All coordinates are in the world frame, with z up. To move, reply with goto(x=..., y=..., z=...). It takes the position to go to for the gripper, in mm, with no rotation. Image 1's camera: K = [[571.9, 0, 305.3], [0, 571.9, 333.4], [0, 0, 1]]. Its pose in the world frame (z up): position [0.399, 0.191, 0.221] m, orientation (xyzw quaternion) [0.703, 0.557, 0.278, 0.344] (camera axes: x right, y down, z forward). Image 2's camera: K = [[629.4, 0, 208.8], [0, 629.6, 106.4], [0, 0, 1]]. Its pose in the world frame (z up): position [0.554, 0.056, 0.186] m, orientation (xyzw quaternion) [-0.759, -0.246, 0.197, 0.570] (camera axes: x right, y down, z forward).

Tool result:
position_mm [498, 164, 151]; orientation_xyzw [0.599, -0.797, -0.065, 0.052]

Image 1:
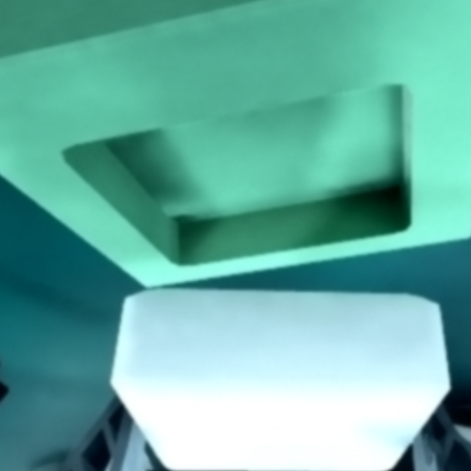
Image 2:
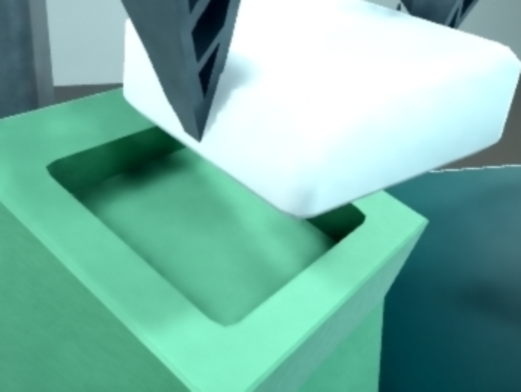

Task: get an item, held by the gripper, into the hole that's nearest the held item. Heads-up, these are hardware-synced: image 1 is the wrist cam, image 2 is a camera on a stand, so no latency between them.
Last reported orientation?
[0.599, -0.797, -0.065, 0.052]
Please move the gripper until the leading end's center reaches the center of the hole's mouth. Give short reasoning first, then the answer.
Now at [498, 164, 151]
Move by [-25, 2, -21]
x: 498 - 25 = 473
y: 164 + 2 = 166
z: 151 - 21 = 130
Answer: goto(x=473, y=166, z=130)
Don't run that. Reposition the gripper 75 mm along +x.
goto(x=573, y=164, z=151)
